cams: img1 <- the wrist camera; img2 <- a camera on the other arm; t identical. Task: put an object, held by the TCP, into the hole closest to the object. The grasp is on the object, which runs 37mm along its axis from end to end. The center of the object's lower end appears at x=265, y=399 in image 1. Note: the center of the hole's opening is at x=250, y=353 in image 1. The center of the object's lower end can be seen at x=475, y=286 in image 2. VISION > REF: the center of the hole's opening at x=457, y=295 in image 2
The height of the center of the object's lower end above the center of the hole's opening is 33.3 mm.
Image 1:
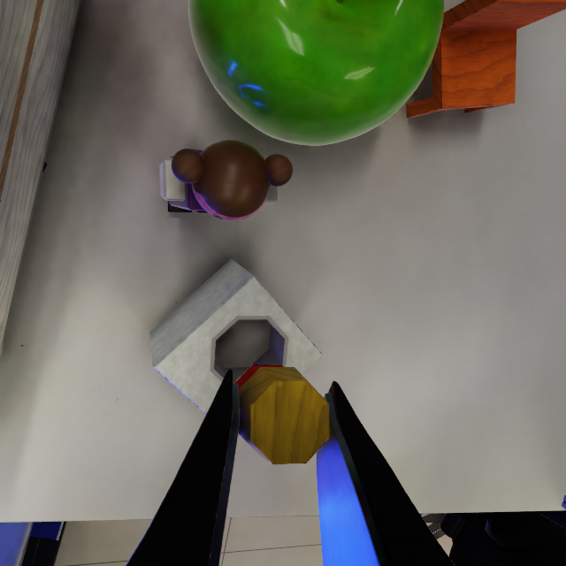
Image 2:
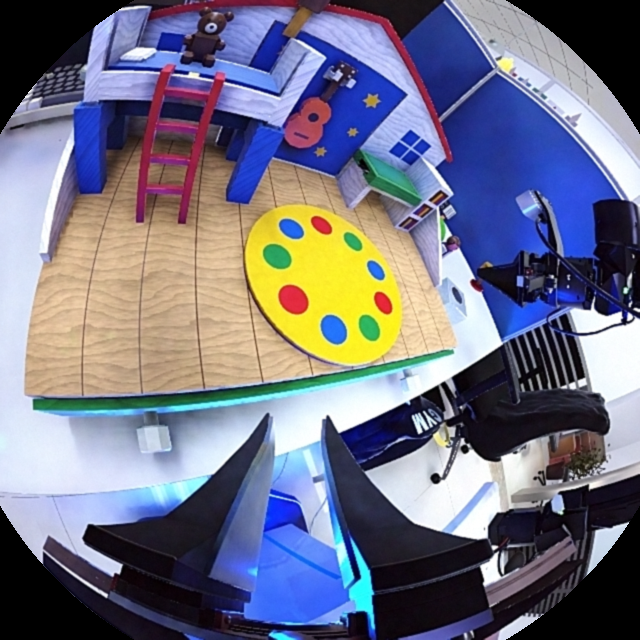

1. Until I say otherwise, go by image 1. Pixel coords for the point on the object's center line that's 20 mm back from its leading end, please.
x=276, y=409

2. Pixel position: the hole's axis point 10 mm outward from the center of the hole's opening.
x=256, y=363

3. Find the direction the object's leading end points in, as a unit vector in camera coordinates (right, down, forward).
[-0.20, 0.13, 0.97]

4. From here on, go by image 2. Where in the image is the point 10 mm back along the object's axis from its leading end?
x=479, y=281

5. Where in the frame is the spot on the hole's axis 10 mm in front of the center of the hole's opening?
x=462, y=292

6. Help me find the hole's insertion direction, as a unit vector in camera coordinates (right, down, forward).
[-0.51, 0.39, 0.76]

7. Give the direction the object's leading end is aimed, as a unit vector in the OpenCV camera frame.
[-0.25, 0.63, 0.74]

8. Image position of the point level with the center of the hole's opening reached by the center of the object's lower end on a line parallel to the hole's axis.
x=457, y=296

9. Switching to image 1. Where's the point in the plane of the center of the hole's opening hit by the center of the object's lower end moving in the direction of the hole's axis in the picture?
x=240, y=359

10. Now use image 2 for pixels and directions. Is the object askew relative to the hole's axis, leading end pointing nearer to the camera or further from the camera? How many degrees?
7.6° further

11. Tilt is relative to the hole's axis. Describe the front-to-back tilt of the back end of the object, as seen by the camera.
Leaning toward the camera

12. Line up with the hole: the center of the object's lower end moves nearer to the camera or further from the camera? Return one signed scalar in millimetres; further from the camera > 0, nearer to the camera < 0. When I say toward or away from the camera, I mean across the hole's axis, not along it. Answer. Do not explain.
+4

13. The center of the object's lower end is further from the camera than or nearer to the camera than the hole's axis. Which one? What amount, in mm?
4 mm nearer

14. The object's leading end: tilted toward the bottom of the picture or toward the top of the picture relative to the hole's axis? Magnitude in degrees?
19.3° down

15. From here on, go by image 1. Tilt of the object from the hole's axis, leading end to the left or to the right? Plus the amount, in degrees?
6.0° right

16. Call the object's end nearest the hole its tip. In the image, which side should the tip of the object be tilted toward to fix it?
Left
